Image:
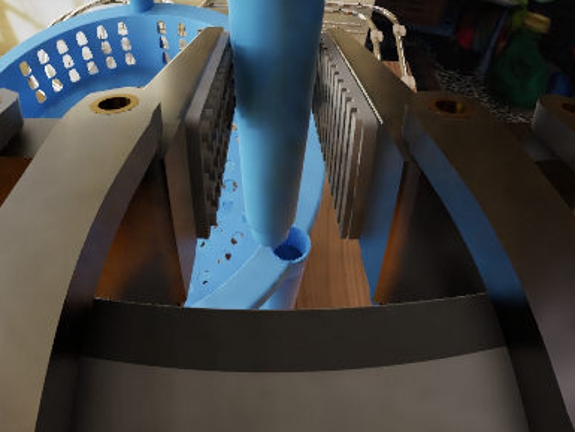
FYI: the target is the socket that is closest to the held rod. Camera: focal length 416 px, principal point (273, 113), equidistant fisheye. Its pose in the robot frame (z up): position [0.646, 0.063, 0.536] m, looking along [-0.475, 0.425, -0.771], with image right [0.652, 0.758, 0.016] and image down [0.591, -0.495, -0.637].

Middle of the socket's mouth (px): (289, 243)
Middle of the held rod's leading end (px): (270, 230)
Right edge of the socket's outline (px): (307, 244)
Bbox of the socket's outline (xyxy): [270, 226, 307, 260]
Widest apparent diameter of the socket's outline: 37 px
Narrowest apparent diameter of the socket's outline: 34 px
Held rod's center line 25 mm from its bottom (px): (271, 206)
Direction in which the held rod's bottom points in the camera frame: [-0.02, 0.64, 0.77]
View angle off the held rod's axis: 24°
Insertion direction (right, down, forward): [-0.02, 0.64, 0.77]
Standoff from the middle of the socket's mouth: 29 mm
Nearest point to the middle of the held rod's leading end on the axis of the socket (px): (292, 220)
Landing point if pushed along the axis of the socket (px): (269, 252)
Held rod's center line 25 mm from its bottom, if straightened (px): (270, 206)
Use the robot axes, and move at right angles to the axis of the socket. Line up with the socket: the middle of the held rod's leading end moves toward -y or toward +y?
+y
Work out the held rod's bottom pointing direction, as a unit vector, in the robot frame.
[0.00, 0.00, -1.00]
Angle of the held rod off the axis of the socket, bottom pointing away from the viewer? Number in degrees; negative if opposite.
0
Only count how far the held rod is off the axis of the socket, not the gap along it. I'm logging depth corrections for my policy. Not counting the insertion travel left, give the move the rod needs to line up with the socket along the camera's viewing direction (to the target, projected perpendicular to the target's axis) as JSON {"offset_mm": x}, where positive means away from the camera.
{"offset_mm": 6}
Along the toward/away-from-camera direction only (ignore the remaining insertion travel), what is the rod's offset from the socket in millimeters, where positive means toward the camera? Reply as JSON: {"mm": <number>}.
{"mm": 6}
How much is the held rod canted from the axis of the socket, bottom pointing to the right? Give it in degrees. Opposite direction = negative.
0
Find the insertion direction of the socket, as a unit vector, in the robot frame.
[0.00, 0.00, -1.00]
